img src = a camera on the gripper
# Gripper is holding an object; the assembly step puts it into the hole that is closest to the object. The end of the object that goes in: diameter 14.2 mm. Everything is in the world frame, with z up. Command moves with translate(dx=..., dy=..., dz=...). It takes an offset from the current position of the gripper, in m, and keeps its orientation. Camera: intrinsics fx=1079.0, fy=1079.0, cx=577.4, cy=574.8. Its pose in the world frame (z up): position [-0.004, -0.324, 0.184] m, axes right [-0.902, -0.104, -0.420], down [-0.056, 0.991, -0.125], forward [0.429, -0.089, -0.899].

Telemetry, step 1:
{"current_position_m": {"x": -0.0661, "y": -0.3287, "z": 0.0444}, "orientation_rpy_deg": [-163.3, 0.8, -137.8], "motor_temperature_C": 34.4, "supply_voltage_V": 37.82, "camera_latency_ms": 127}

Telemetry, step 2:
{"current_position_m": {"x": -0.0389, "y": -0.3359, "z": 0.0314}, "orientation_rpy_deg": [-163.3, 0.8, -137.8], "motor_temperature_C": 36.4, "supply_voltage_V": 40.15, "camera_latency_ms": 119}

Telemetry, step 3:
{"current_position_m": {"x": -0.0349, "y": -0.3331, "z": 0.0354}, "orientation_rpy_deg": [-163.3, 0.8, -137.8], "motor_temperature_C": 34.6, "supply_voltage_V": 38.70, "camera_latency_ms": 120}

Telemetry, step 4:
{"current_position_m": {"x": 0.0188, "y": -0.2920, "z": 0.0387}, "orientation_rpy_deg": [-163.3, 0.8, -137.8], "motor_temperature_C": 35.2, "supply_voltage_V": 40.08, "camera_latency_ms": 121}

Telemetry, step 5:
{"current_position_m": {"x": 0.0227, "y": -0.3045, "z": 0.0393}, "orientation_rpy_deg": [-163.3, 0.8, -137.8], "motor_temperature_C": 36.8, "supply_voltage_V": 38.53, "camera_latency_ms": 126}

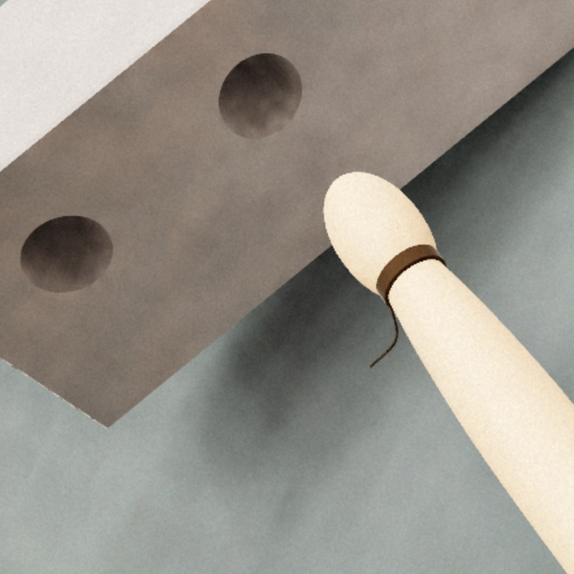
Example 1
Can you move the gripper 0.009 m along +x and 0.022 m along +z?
translate(dx=0.0090, dy=0.0000, dz=0.0220)
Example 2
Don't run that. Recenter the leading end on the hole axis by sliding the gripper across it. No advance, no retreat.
translate(dx=0.0005, dy=0.0005, dz=-0.0019)
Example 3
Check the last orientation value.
[-163.3, 0.8, -137.8]
